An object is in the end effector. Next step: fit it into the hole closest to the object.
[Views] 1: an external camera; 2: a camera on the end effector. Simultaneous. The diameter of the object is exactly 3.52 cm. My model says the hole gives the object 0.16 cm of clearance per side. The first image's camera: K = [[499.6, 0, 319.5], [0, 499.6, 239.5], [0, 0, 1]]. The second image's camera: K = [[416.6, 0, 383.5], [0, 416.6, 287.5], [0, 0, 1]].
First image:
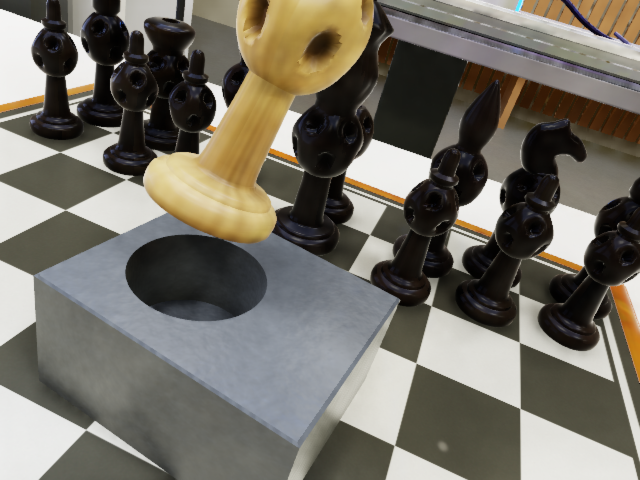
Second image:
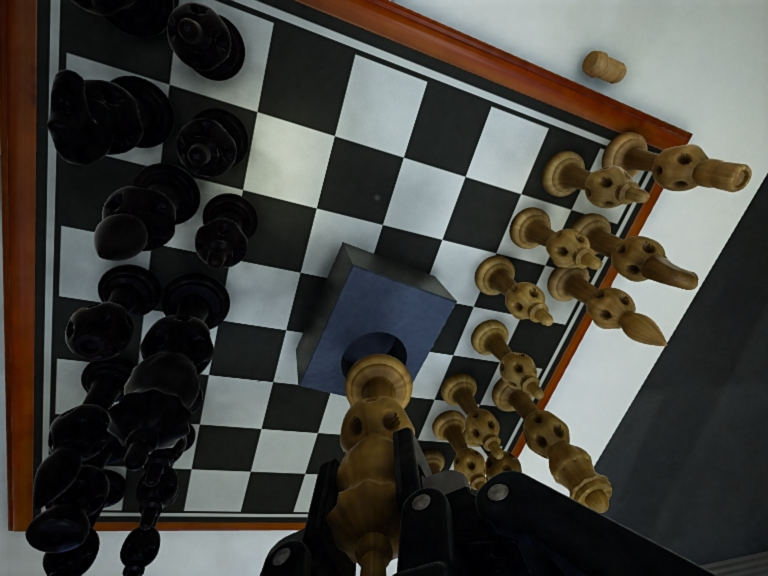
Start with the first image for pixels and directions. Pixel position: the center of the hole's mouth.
(199, 273)
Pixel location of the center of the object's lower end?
(207, 208)
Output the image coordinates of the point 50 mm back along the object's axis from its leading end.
(296, 25)
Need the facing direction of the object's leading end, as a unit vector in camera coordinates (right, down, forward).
[-0.48, 0.83, 0.28]
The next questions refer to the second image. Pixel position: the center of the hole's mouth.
(374, 361)
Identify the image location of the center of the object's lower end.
(378, 384)
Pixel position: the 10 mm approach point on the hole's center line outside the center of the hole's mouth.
(378, 371)
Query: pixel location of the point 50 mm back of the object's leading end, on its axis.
(377, 434)
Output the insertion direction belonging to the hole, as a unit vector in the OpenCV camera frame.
[-0.22, -0.40, 0.89]
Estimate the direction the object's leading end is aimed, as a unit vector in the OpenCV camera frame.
[0.00, -0.19, 0.98]
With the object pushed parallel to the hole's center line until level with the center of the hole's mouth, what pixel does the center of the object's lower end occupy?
(371, 363)
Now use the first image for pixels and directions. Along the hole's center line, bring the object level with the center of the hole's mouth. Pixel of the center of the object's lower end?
(197, 268)
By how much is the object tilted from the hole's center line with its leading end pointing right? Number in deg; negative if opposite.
-15
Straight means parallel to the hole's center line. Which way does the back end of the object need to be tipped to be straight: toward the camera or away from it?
The back end needs to be tipped toward the camera.
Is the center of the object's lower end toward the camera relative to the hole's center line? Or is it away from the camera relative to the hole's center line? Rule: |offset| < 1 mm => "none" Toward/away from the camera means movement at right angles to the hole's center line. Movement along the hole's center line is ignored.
Away
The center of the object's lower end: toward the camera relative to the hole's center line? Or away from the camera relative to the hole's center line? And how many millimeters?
Away, 2.0 mm
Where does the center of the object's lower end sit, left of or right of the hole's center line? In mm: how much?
Left, 0.5 mm
